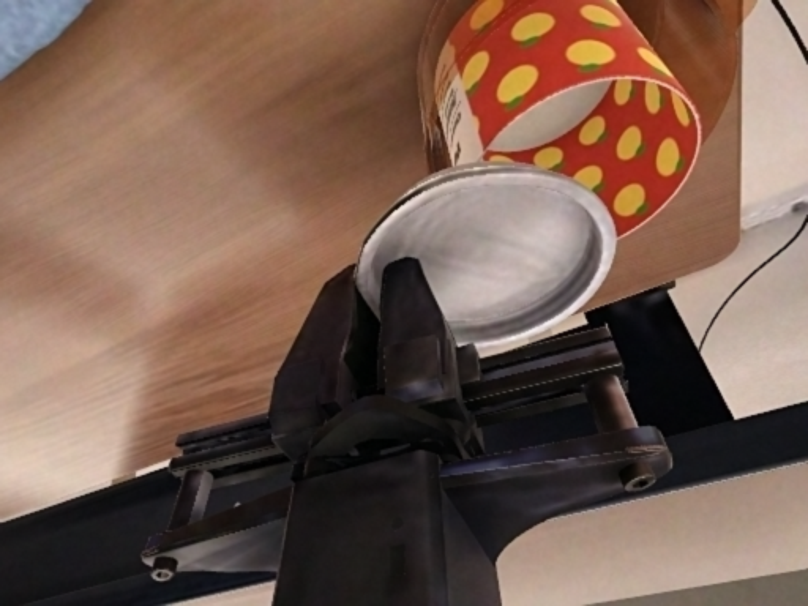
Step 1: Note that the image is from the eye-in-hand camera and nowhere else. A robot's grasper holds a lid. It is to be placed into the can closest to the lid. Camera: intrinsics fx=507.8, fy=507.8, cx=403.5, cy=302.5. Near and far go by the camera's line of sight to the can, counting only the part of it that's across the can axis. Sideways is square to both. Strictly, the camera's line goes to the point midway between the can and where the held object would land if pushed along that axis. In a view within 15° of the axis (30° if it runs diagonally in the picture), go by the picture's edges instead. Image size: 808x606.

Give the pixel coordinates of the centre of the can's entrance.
[578, 184]
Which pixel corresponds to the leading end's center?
[478, 251]
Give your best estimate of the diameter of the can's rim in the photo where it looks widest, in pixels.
248 px
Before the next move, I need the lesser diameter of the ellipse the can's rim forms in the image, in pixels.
155 px
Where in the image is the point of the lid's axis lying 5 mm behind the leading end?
[481, 265]
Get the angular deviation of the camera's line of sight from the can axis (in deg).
48°
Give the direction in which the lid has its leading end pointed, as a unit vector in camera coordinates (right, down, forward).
[-0.08, -0.78, 0.62]
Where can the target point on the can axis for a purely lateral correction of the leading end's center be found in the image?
[592, 213]
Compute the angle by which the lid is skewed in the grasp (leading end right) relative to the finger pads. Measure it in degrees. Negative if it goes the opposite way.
0
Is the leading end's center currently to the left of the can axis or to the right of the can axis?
left
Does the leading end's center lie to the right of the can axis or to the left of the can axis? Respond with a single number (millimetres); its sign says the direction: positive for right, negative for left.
-30.1
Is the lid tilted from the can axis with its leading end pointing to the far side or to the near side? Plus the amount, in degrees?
far side, 3°
